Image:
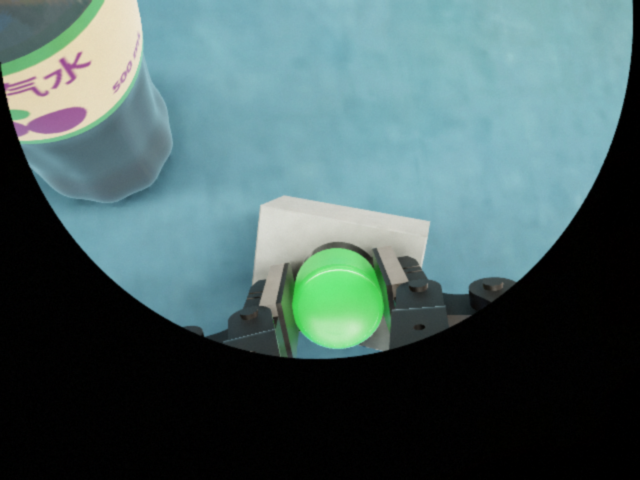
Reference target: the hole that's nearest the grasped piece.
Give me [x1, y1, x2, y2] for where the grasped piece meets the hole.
[240, 210, 390, 360]
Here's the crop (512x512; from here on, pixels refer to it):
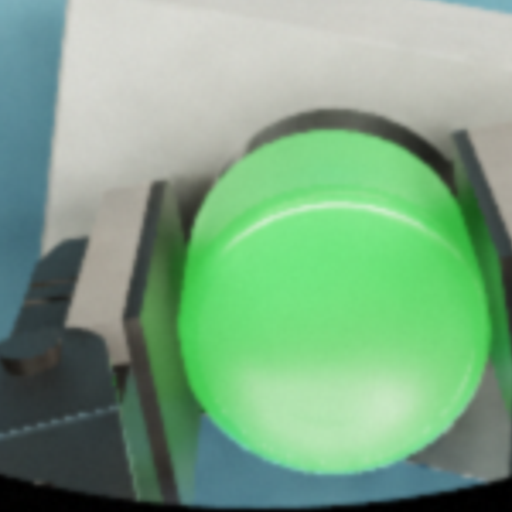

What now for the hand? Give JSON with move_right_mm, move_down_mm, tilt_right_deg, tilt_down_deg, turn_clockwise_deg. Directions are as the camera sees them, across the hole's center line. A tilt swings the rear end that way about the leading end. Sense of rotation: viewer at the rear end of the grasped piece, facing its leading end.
{"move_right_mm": -0.1, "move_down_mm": 0.2, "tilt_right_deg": -14, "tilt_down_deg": -4, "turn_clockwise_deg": 0}

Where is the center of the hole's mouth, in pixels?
(341,248)

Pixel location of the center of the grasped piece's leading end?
(329,265)

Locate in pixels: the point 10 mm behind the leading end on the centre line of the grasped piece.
(332,302)

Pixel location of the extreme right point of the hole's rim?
(484,259)

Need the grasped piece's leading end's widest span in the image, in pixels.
284 px

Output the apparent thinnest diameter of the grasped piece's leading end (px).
262 px

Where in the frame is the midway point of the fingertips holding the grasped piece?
(326,263)

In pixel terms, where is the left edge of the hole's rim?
(203,238)

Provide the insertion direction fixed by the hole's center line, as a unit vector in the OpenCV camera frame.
[0.24, -0.22, 0.95]

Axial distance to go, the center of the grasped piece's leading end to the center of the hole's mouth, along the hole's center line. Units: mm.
6.7 mm

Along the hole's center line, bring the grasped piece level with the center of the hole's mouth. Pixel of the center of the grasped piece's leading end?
(342,247)
